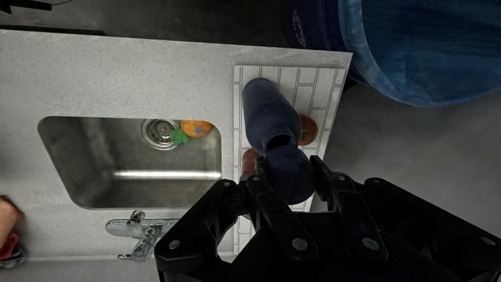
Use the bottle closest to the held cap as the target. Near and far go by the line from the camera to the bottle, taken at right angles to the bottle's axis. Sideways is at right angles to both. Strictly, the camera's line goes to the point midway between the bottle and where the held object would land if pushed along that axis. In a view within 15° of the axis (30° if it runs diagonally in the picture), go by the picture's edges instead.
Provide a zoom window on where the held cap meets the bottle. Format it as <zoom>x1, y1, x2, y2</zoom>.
<zoom>220, 120, 320, 220</zoom>
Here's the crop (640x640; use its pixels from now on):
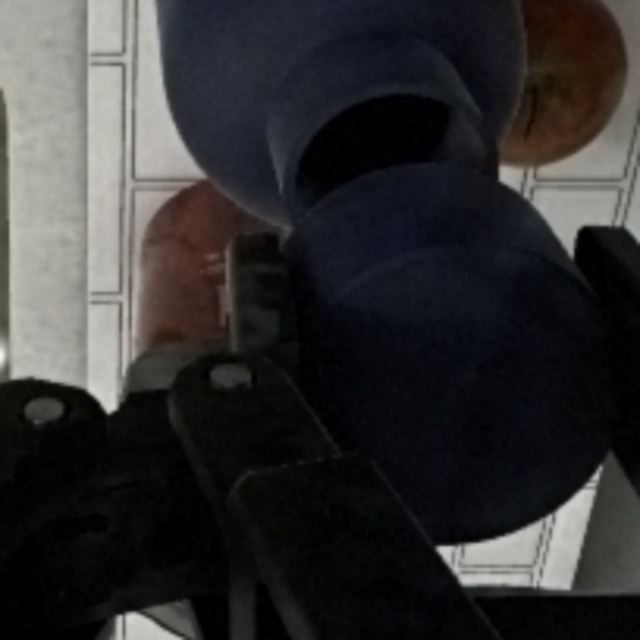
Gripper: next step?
Tilt the held cap's rear end 9 degrees further from the camera, pivoting on its leading end. Move the held cap 3.2 mm to the right and 1.9 mm further from the camera. Then slide it straight on.
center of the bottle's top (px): [391, 181]
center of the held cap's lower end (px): [416, 300]
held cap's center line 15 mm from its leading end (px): [435, 353]
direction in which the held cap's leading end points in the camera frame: [0.00, -0.33, 0.94]
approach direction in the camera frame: [-0.07, -0.47, 0.88]
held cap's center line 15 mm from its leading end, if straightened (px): [441, 367]
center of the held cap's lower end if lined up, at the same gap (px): [441, 303]
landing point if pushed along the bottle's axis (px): [369, 179]
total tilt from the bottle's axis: 9 degrees
